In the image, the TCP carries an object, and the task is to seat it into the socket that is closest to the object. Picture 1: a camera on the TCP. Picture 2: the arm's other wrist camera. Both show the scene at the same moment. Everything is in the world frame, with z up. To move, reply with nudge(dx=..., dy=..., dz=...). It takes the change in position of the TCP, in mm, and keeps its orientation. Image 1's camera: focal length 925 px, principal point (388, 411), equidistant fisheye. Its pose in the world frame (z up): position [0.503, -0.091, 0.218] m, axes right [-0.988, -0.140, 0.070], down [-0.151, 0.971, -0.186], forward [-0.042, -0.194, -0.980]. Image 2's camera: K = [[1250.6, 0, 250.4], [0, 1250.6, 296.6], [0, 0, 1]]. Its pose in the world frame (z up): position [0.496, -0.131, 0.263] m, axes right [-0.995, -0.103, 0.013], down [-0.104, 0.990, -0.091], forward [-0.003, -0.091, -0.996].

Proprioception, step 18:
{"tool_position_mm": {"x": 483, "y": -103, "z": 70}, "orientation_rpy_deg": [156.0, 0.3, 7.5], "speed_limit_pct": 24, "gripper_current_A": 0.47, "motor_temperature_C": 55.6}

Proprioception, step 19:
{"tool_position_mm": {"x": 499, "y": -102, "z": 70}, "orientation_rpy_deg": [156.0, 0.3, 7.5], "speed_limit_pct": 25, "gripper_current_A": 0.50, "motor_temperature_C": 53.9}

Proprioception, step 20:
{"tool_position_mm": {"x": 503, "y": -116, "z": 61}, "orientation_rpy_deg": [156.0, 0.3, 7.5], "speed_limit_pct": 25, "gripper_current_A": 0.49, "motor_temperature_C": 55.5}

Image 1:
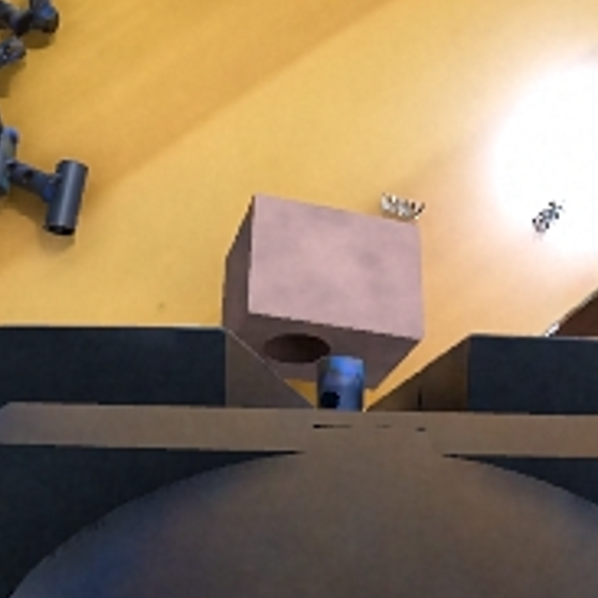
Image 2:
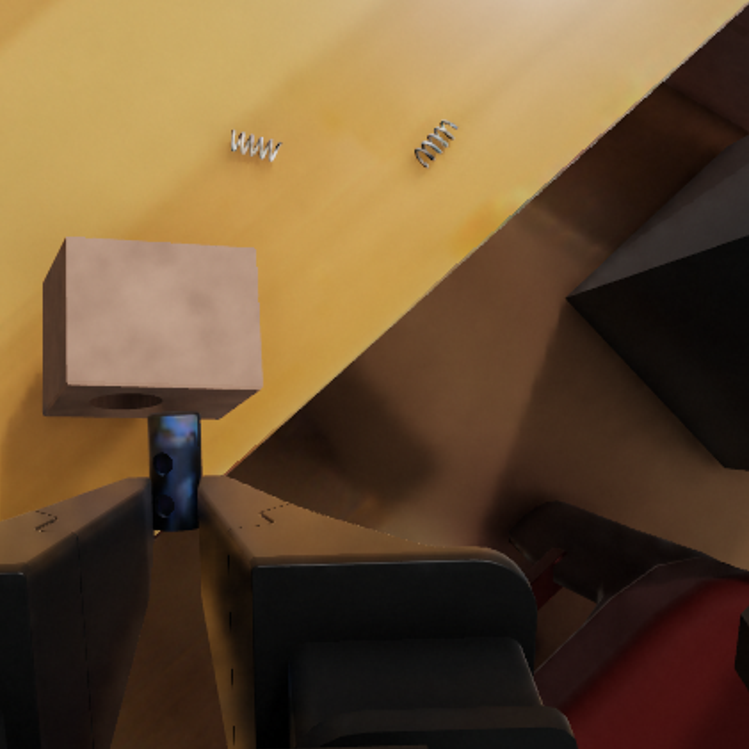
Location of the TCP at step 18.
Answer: {"x": 483, "y": -103, "z": 70}

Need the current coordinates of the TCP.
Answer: {"x": 503, "y": -116, "z": 61}

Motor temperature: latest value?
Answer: 55.5 C
